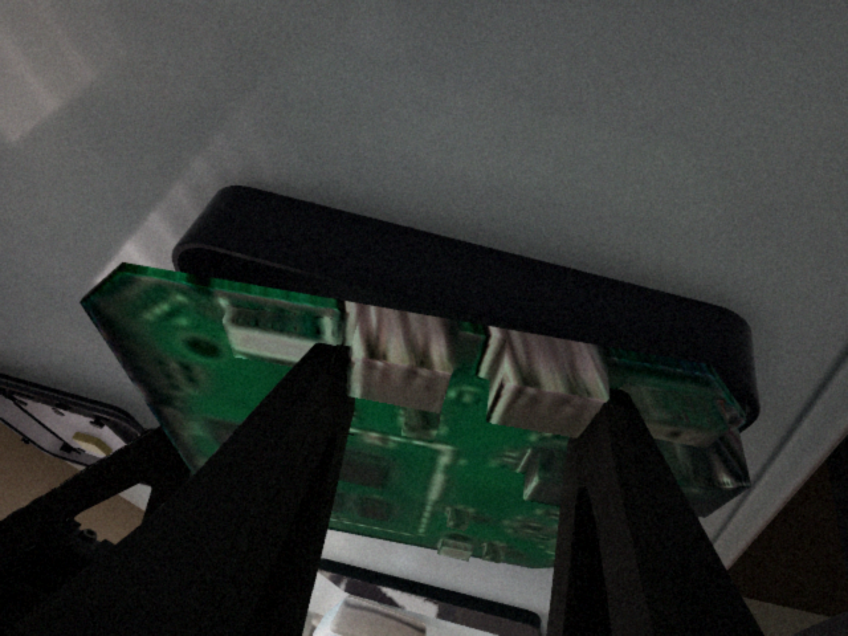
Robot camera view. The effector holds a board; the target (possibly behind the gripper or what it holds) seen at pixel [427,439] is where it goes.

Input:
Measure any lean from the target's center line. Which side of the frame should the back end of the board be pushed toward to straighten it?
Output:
Left
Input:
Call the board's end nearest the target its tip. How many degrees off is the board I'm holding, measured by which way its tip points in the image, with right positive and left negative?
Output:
-6°
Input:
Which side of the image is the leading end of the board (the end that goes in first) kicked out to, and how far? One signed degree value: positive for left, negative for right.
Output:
6°
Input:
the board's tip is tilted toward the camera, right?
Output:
no
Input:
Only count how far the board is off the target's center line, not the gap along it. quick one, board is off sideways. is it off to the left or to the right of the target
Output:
to the left
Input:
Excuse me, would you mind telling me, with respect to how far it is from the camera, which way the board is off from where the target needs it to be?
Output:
Too near the camera
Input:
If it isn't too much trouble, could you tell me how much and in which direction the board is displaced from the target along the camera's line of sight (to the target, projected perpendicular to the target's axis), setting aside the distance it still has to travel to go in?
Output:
15.3 mm toward the camera
